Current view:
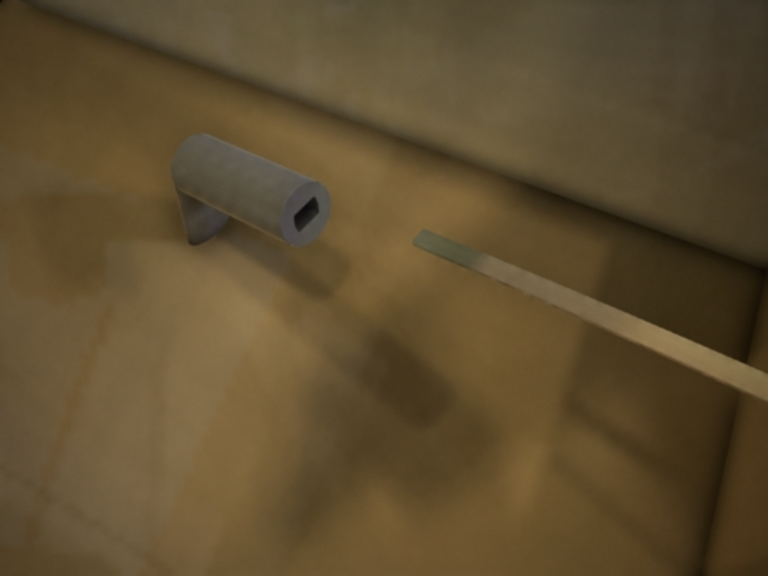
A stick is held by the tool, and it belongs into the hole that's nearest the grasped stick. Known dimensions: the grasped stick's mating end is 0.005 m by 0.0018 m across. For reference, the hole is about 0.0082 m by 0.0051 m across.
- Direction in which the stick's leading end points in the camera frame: [-0.66, -0.35, 0.67]
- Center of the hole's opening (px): [306, 214]
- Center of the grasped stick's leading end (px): [418, 236]
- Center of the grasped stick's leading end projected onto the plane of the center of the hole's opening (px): [336, 201]
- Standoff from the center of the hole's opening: 26.3 mm

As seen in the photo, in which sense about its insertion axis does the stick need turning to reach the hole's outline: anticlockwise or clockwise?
clockwise

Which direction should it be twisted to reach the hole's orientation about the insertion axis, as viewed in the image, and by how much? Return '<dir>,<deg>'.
clockwise,7

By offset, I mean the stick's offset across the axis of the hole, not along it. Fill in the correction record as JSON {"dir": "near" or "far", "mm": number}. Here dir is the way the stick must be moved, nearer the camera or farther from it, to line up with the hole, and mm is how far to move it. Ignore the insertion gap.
{"dir": "near", "mm": 8.0}

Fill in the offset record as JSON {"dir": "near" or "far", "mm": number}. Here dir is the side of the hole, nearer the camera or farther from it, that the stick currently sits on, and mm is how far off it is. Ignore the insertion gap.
{"dir": "far", "mm": 8.0}

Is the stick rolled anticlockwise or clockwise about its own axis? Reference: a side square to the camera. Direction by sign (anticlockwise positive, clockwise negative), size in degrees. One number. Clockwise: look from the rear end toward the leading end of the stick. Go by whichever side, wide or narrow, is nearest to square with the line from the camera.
-24

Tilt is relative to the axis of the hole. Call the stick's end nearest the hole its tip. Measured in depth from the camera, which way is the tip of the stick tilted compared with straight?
Away from the camera

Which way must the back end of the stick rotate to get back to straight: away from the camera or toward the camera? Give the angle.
Away from the camera, 7°
